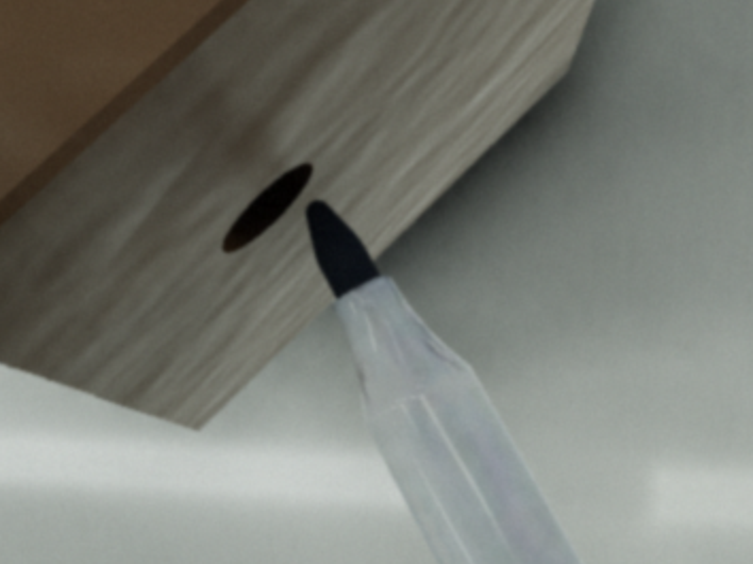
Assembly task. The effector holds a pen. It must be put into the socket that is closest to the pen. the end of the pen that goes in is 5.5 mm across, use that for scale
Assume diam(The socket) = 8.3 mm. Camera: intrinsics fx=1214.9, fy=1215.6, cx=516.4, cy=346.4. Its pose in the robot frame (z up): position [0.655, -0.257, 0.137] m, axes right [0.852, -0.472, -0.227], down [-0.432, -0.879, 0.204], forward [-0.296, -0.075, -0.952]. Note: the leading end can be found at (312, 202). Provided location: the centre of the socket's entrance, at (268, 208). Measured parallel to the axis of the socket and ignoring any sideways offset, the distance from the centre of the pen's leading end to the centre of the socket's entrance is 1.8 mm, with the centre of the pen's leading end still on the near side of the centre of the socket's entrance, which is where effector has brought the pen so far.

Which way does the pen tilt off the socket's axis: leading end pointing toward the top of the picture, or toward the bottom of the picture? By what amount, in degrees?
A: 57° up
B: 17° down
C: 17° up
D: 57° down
C

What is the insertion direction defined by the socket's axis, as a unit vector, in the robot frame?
[-0.31, 0.95, 0.00]

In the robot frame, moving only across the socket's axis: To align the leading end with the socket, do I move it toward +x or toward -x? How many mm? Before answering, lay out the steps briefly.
Move toward the bottom of the picture ≈ 2.4 mm, along [-0.89, -0.29, 0.35]
Move further from the camera ≈ 0.0 mm, along [-0.33, -0.11, -0.94]
x: 2.4 × -0.89 + 0.0 × -0.33 = -2.1 mm
Final answer: 2.1 mm -x

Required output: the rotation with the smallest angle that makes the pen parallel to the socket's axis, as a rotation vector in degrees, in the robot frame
[7, 2, 15]

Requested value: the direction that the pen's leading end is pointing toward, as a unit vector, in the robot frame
[-0.06, 0.99, -0.13]
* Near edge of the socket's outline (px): (255, 197)
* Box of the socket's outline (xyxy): [222, 163, 312, 252]
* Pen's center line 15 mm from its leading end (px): (418, 396)
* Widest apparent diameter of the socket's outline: 124 px
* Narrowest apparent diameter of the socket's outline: 31 px
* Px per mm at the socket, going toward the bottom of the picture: 14.9
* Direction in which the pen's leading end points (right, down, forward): [-0.48, -0.87, 0.07]
